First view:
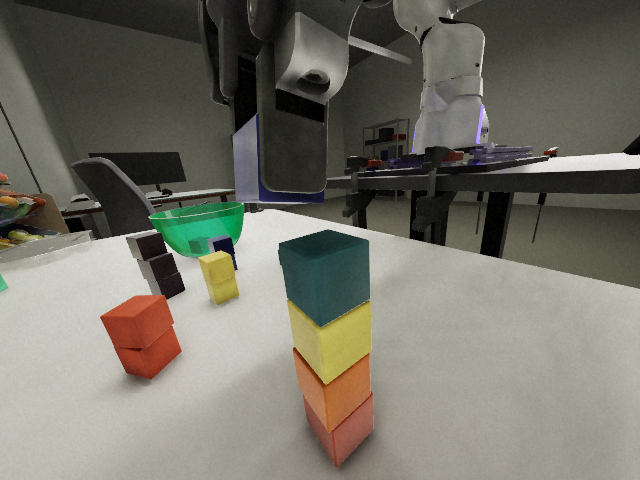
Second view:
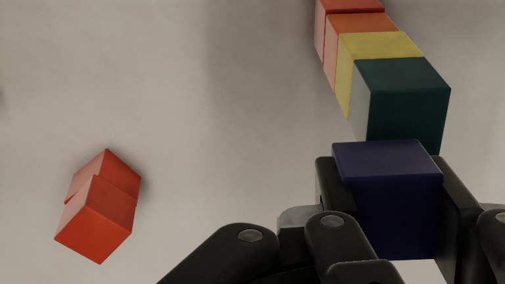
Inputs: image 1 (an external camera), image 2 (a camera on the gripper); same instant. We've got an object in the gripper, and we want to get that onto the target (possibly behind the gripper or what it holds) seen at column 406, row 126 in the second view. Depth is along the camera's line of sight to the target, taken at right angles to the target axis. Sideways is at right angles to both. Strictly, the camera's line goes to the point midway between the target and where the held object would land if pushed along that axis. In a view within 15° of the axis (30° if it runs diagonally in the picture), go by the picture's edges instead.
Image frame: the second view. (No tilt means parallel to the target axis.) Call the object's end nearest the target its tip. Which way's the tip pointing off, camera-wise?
Away from the camera.

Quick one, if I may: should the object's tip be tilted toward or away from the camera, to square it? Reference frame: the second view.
Toward

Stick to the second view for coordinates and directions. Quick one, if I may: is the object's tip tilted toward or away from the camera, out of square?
Away

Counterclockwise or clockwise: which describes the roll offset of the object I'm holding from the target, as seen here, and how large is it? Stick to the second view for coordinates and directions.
Counterclockwise, 2°.

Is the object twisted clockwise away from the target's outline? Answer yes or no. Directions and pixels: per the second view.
No

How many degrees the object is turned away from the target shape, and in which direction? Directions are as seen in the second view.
2° counterclockwise

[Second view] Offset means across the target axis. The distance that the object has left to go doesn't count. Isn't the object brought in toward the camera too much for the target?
No

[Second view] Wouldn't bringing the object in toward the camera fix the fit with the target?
Yes

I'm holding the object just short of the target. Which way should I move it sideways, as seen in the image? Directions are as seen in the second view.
Right.
